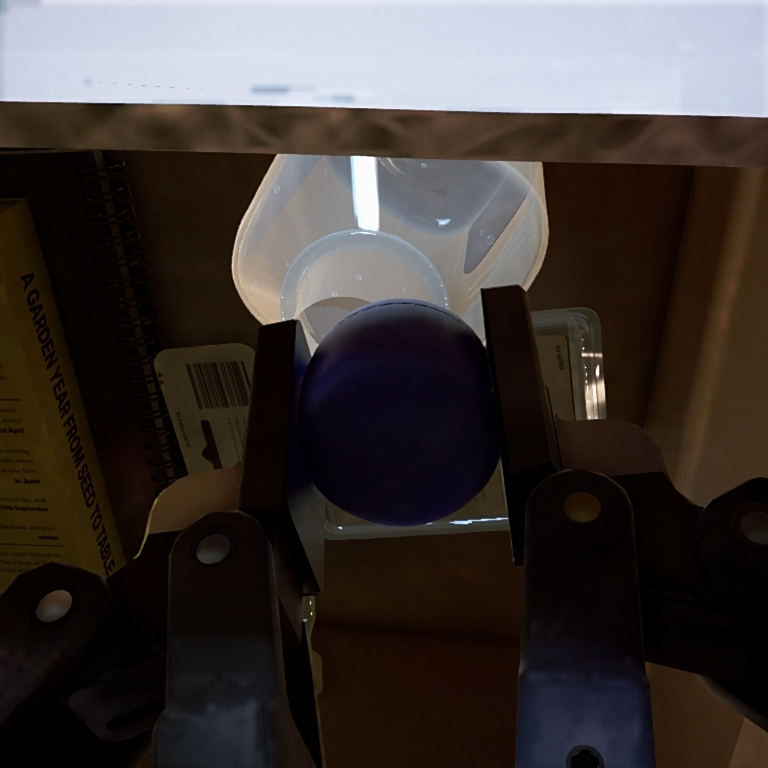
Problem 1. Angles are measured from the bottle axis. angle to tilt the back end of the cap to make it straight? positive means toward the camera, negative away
-7°

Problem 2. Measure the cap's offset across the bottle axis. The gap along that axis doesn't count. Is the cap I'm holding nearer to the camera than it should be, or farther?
It's nearer than it should be.

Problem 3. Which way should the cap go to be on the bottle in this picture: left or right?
left

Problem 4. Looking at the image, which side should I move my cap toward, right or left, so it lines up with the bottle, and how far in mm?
Left, 9.8 mm

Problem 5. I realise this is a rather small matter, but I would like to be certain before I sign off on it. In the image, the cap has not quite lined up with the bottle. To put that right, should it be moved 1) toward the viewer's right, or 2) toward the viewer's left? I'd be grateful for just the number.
2

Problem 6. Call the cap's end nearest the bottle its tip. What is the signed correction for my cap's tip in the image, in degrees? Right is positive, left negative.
4°
